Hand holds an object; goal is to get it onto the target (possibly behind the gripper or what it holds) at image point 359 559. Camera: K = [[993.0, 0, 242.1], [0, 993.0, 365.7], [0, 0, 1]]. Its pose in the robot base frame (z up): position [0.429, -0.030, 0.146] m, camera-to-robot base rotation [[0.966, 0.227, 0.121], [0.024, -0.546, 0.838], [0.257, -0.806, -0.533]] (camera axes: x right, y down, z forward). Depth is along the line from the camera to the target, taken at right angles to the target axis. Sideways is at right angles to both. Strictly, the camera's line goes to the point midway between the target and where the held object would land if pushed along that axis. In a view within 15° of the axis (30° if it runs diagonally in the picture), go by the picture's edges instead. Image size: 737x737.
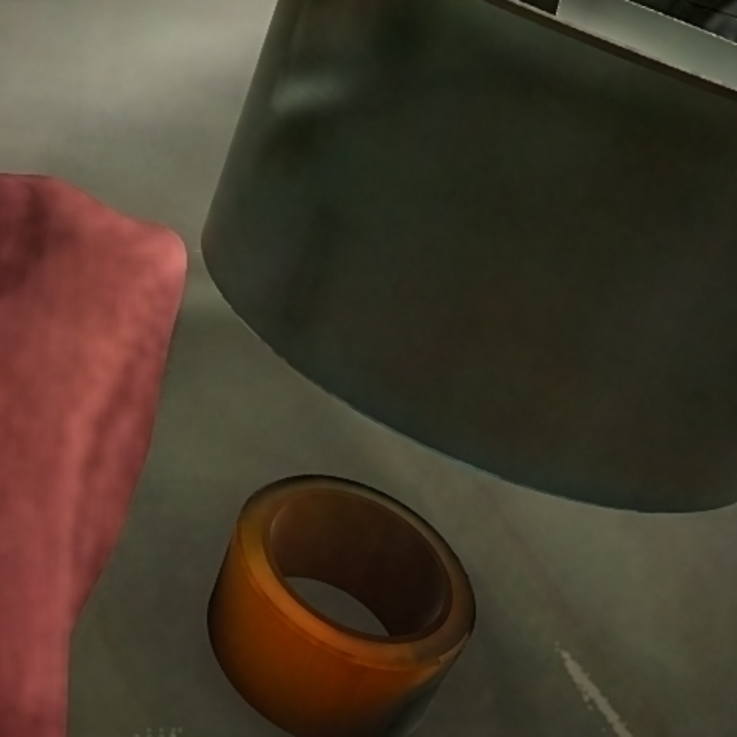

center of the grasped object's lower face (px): [480, 324]
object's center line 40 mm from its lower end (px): [611, 63]
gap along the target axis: 54 mm
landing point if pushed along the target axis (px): [362, 578]
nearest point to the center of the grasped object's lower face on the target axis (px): [472, 309]
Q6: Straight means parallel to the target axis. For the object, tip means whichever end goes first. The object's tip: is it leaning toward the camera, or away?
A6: toward
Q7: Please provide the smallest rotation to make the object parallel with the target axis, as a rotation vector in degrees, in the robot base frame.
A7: [3, -3, 0]
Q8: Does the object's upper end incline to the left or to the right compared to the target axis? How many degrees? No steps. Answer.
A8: right, 2 degrees
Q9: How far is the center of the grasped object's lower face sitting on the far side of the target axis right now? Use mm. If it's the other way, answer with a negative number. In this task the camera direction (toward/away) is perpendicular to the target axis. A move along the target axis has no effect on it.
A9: -4
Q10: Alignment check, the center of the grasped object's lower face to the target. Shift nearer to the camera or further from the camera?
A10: further
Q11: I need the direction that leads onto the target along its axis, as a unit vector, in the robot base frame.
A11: [0.00, 0.00, -1.00]
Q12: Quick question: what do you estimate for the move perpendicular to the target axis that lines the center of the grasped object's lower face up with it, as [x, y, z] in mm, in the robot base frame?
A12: [-0.3, 4.4, 0.0]
